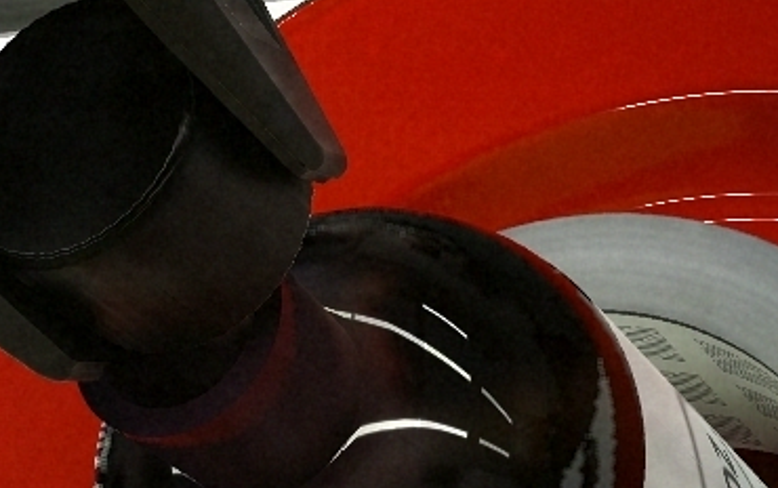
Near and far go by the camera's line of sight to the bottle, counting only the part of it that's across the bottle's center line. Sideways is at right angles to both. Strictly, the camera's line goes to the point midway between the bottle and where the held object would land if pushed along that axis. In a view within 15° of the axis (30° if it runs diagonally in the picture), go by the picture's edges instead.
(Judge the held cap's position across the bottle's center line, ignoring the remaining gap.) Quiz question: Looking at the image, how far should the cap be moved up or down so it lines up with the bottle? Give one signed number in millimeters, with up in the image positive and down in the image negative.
-8.3 mm

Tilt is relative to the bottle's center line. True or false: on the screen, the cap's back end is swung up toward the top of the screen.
False

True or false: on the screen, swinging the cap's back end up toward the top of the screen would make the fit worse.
False
